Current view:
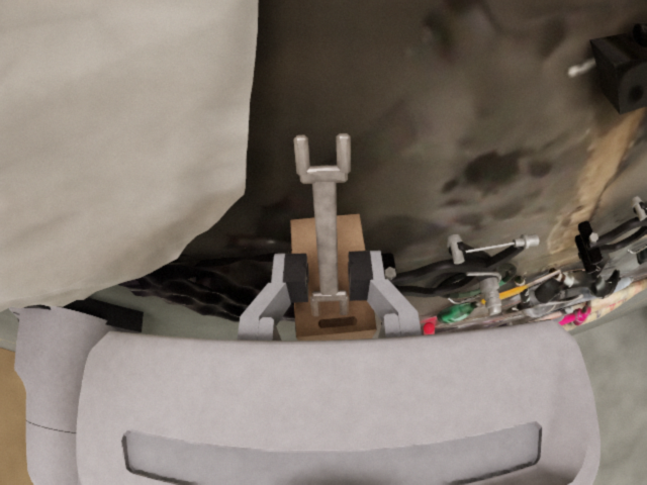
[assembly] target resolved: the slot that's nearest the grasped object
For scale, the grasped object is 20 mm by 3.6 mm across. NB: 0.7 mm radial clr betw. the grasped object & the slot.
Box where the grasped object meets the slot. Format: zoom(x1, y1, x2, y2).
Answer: zoom(260, 190, 440, 370)
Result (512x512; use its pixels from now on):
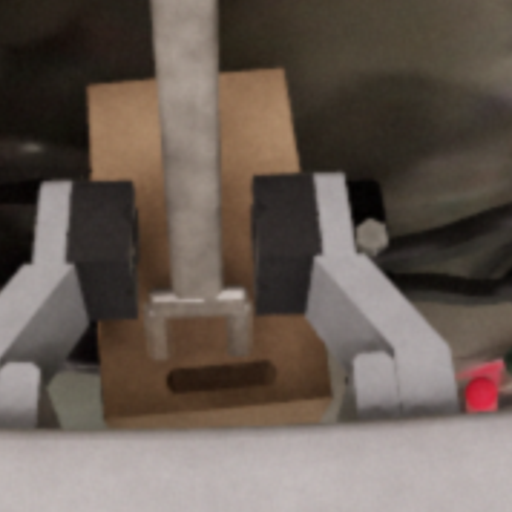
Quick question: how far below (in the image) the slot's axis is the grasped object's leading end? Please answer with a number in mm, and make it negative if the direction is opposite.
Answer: -4.1
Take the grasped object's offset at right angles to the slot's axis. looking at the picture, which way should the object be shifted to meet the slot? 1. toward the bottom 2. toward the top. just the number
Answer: 1
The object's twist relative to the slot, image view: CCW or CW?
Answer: CW
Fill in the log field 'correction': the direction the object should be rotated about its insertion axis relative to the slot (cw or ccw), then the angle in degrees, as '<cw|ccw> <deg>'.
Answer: ccw 3
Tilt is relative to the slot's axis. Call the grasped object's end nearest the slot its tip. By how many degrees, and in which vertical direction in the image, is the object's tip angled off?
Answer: 22° down
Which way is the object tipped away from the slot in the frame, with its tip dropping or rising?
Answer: dropping
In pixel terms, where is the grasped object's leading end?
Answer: (200, 355)
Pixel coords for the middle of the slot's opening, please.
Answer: (221, 377)
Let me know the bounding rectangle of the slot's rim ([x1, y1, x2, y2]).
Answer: [165, 359, 278, 394]
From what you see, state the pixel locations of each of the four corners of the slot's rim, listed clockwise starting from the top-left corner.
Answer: (165, 369), (275, 359), (278, 383), (167, 394)
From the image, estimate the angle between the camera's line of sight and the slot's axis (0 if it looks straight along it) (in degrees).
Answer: 13
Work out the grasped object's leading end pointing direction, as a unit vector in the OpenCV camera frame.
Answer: [0.04, 0.77, 0.64]
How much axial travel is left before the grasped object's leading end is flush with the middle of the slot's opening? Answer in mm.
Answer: Unclear from nearly end-on: about 0 to 16 mm. A side view would help.
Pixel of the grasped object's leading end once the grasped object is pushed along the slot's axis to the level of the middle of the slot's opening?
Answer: (200, 357)
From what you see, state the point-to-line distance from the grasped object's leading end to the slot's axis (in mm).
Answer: 5.8
